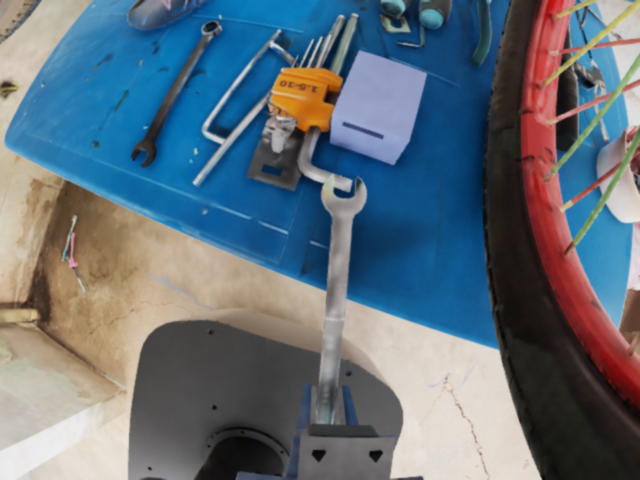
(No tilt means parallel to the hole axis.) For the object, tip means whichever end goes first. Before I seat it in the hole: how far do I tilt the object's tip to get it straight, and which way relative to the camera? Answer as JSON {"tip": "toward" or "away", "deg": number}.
{"tip": "away", "deg": 3}
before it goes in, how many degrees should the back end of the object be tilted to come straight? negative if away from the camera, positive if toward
+3°
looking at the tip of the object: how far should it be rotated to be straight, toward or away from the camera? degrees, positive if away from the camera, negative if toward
+3°
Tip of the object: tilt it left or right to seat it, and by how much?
Right by 15°
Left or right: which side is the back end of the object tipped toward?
Right
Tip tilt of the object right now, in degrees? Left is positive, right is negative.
+15°
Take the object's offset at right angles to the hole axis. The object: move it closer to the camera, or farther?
Farther
